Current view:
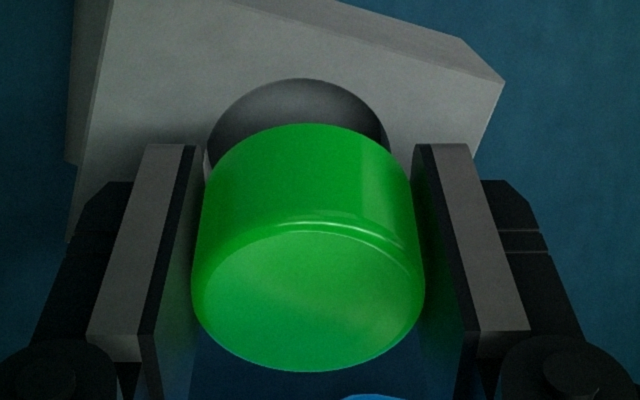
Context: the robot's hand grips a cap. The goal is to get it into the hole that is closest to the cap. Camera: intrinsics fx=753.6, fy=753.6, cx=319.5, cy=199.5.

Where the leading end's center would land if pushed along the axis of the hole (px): (300, 160)
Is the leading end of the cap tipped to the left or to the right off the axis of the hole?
Right
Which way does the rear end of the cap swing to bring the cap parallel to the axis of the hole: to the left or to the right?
Right
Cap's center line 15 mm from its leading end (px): (308, 283)
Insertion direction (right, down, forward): [-0.09, -0.44, 0.90]
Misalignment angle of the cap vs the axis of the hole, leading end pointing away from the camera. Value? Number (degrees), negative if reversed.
-15
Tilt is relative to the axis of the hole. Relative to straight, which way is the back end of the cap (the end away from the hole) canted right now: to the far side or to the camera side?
Far side
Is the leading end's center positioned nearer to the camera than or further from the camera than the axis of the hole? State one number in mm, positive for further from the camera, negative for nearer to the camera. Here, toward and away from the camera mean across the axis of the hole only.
-2
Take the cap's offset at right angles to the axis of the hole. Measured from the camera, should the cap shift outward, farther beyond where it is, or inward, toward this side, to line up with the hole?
Outward
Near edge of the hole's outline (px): (284, 79)
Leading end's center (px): (308, 208)
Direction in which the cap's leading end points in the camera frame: [-0.01, -0.66, 0.75]
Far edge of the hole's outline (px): (311, 250)
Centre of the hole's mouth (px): (298, 169)
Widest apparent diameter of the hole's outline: 189 px
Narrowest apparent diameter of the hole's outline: 172 px
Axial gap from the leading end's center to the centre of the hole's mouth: 18 mm
